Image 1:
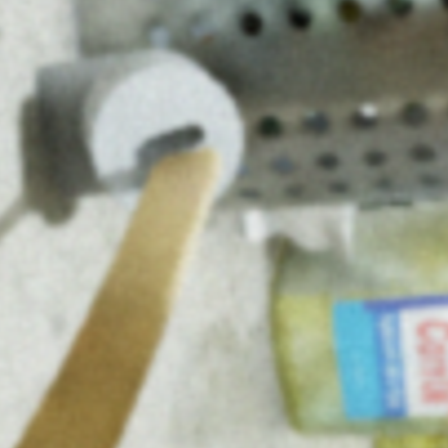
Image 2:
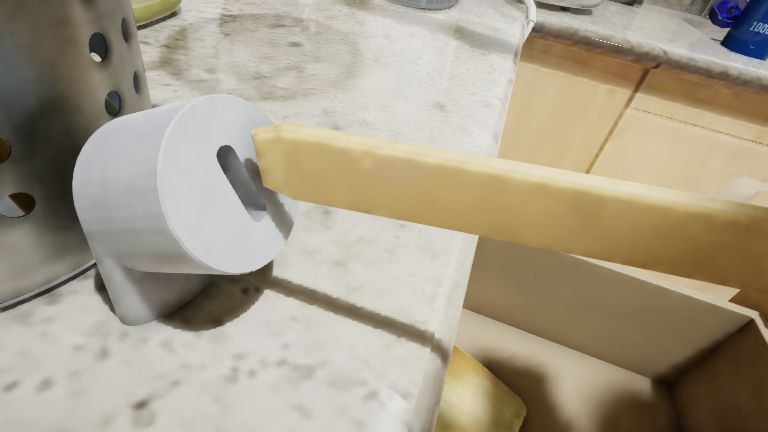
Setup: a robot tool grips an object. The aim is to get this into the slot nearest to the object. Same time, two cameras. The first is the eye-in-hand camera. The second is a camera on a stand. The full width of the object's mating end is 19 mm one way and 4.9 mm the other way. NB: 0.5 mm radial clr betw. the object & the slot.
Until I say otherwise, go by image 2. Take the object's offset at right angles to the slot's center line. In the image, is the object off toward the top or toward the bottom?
Top
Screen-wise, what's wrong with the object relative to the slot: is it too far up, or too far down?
It's too far up on the screen.
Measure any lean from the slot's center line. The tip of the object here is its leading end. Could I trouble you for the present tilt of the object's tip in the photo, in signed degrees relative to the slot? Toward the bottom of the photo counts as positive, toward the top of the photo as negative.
-16°
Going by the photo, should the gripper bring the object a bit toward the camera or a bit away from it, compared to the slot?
A bit toward the camera, 1.5 mm.
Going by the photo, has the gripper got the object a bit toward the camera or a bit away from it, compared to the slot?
A bit away from the camera, 1.5 mm.
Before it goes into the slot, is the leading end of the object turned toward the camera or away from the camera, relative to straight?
toward
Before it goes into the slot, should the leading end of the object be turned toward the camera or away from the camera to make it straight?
away
